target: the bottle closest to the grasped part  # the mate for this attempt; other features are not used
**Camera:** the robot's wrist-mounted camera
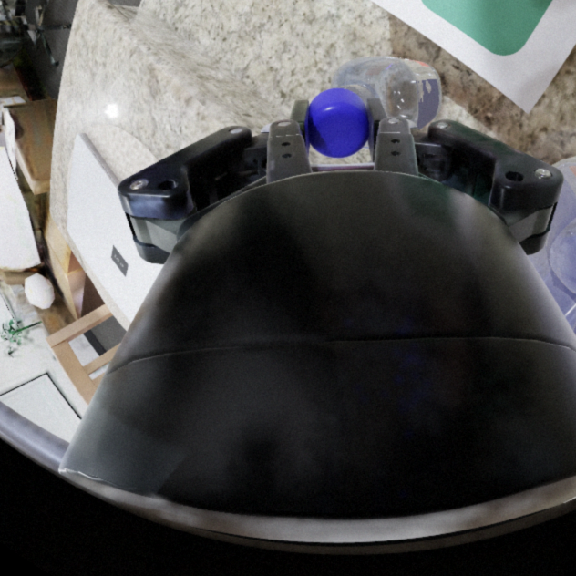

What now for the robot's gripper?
Swing the grasped part's rear end 28° up in the image and 19° away from the camera, pivoting on its leading end. Shift the grasped part 2 mm up in the image. Then guide it straight on.

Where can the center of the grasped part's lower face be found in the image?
(337, 115)

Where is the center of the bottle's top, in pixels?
(345, 108)

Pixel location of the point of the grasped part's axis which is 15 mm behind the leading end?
(338, 130)

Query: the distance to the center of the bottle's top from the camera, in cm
19.6 cm

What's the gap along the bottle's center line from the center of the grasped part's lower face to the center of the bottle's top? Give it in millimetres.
11 mm

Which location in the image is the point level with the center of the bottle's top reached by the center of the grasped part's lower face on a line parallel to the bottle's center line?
(345, 112)

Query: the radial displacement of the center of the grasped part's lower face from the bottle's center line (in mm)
2 mm
